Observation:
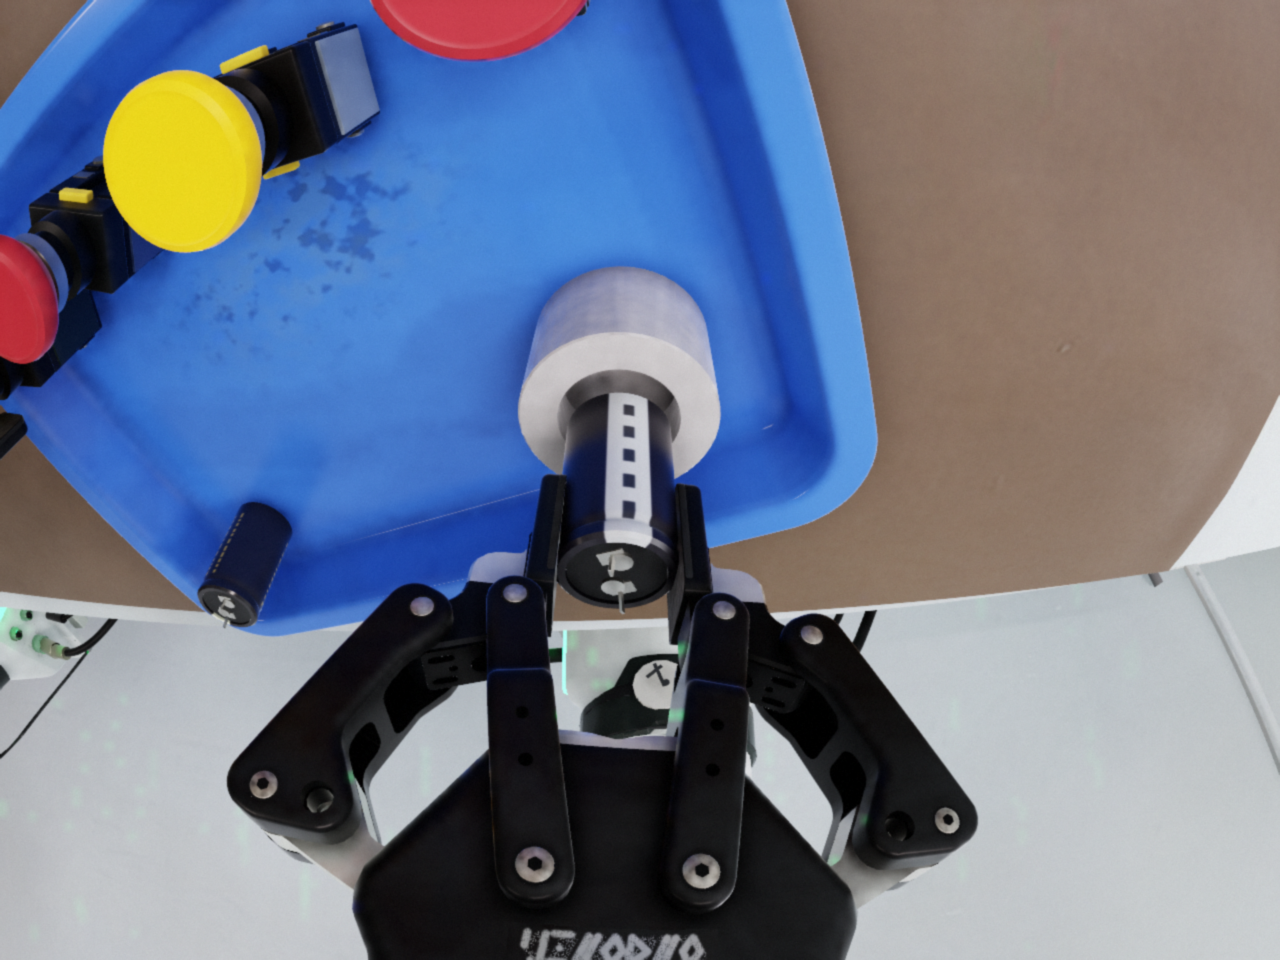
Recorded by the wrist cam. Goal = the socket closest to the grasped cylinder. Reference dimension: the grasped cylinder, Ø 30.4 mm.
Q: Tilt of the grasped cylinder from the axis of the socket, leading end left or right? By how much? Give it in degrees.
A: left, 0.5°
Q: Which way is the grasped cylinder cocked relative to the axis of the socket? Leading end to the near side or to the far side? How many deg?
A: near side, 0.7°
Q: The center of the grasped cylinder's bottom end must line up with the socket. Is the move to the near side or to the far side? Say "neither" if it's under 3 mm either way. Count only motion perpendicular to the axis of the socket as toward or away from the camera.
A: near side
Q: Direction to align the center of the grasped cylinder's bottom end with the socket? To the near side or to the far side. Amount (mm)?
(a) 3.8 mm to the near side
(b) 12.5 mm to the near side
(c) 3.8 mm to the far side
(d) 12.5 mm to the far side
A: a
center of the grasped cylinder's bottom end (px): [618, 432]
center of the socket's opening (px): [618, 420]
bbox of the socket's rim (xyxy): [557, 369, 680, 466]
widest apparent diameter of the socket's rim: 124 px
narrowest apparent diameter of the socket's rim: 96 px
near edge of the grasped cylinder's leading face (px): [620, 390]
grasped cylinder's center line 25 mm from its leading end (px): [618, 493]
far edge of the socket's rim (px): [617, 466]
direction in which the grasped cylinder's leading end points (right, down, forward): [-0.01, -0.70, 0.71]
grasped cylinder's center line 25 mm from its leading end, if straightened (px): [617, 492]
